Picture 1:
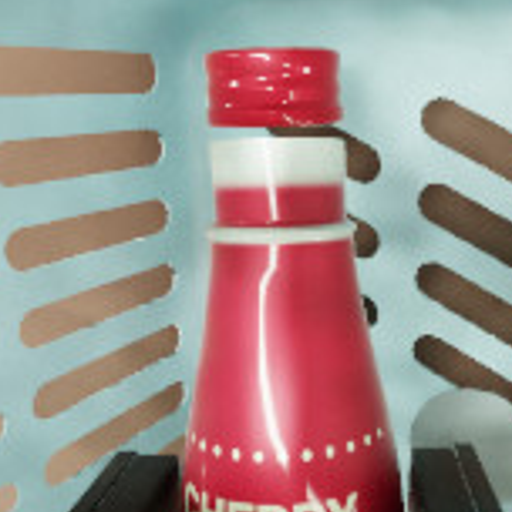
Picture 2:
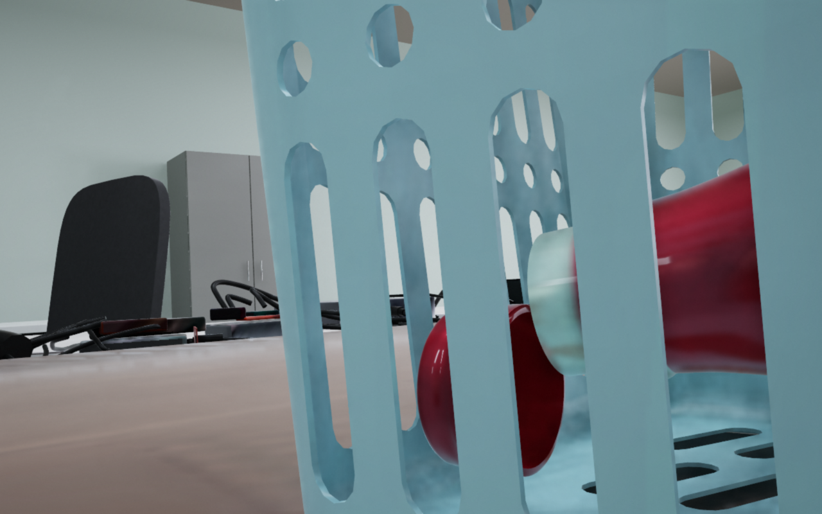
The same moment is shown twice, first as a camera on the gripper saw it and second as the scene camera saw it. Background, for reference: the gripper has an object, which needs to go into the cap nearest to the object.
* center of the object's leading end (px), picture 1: [277, 142]
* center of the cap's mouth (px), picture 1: [276, 124]
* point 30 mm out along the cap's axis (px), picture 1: [283, 246]
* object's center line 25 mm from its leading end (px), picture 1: [283, 257]
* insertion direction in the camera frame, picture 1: [-0.02, -0.94, -0.33]
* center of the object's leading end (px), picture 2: [559, 303]
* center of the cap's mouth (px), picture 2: [531, 389]
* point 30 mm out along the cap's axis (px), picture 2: [694, 397]
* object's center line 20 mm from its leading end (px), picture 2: [661, 286]
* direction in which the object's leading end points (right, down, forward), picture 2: [-0.82, 0.19, 0.54]
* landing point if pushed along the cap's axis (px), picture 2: [545, 303]
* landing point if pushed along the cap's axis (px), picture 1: [277, 127]
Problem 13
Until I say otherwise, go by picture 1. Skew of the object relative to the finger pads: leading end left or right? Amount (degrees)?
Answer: 0°
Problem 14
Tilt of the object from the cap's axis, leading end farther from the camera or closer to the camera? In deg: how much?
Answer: 8° farther
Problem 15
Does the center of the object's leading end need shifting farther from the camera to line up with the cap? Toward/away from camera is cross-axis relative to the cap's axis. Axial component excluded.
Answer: yes
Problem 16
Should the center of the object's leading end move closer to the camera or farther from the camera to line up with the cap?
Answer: farther
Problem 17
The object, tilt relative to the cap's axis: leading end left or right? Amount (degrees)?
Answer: 1° right
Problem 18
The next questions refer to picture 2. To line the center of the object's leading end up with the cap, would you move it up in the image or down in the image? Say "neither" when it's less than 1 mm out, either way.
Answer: down
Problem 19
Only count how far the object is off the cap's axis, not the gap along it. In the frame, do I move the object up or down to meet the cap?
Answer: down
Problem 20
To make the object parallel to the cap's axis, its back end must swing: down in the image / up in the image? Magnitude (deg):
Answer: 7° down
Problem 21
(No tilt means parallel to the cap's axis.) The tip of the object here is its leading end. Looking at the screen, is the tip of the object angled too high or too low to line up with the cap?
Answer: Too low
